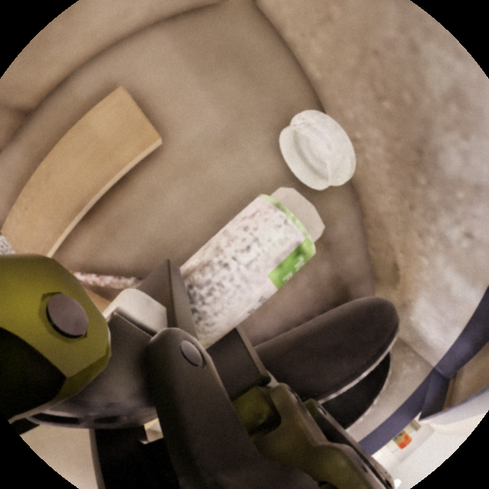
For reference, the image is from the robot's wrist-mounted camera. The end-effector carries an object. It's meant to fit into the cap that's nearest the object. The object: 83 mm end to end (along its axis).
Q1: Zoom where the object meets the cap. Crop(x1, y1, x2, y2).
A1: crop(140, 50, 440, 350)
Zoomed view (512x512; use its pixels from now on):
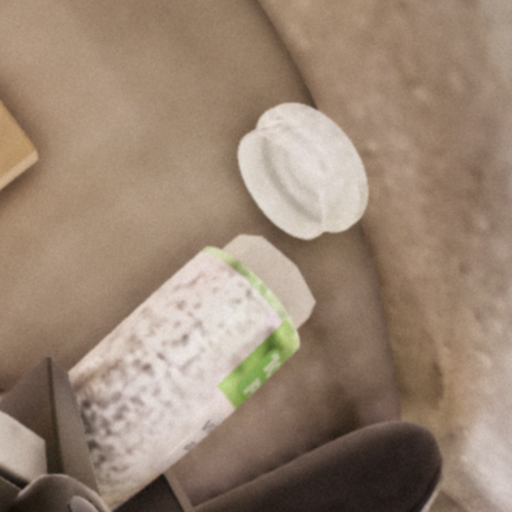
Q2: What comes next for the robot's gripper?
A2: Tilt the object's back end 5 degrees up in the image, pivoting on its leading end. Shift the object 15.8 mm up in the image. Then push it straight in.
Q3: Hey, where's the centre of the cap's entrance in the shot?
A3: (278, 188)
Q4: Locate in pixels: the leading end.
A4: (275, 276)
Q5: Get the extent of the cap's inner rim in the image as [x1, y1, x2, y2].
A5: [239, 134, 322, 237]
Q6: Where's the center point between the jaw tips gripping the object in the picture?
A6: (77, 437)
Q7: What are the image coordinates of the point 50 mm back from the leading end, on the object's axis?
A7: (103, 430)
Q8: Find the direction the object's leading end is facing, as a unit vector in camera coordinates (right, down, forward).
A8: [0.75, -0.66, 0.05]
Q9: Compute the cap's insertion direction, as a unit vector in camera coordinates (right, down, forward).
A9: [0.80, -0.59, 0.05]
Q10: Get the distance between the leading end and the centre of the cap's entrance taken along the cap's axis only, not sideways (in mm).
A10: 13.4 mm
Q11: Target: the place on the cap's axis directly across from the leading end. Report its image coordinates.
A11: (233, 217)
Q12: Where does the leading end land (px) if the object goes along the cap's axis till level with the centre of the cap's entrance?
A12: (317, 244)
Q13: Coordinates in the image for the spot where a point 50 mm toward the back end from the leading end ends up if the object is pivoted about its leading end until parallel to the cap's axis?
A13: (89, 413)
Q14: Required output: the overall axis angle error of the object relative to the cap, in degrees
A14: 5 degrees
